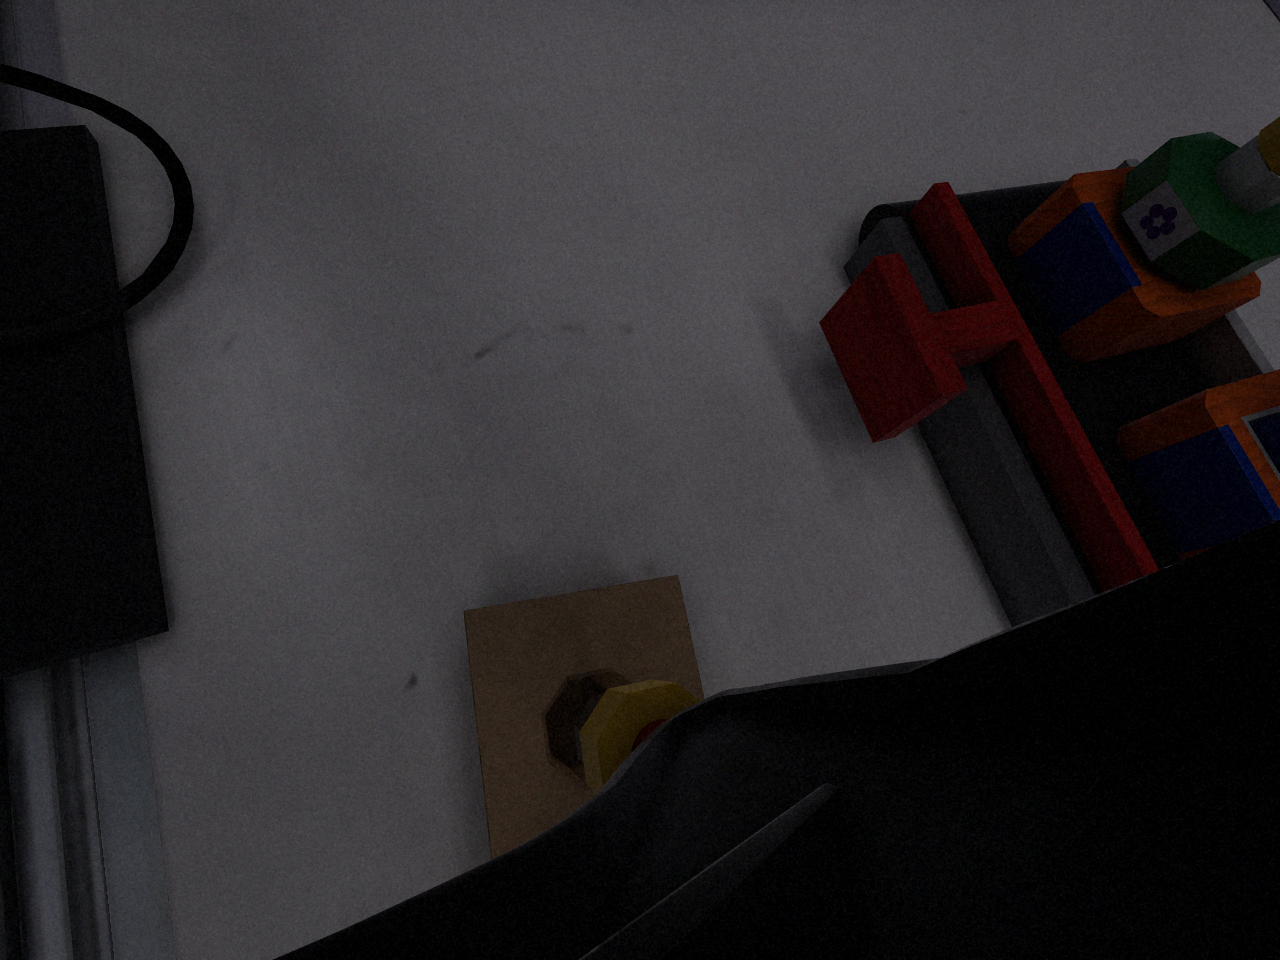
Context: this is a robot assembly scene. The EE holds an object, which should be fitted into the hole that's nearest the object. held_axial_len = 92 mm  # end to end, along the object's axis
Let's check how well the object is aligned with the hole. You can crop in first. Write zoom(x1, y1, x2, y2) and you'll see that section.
zoom(450, 620, 690, 860)
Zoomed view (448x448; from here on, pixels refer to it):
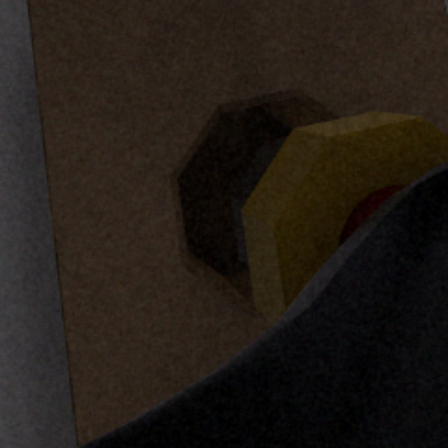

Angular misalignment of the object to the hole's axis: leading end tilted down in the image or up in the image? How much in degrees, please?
Up, 4 degrees

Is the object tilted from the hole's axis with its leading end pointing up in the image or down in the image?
Up

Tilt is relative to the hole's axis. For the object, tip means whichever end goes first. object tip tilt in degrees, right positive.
-6

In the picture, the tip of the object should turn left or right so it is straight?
right

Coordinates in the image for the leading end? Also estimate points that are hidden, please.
[304, 210]

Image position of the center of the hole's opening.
[275, 199]

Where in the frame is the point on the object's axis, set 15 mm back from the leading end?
[346, 228]

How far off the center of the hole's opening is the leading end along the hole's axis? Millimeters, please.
Unclear when looking along the axis: about 21 to 39 mm. A look from the side would settle it.

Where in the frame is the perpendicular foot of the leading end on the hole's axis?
[307, 208]
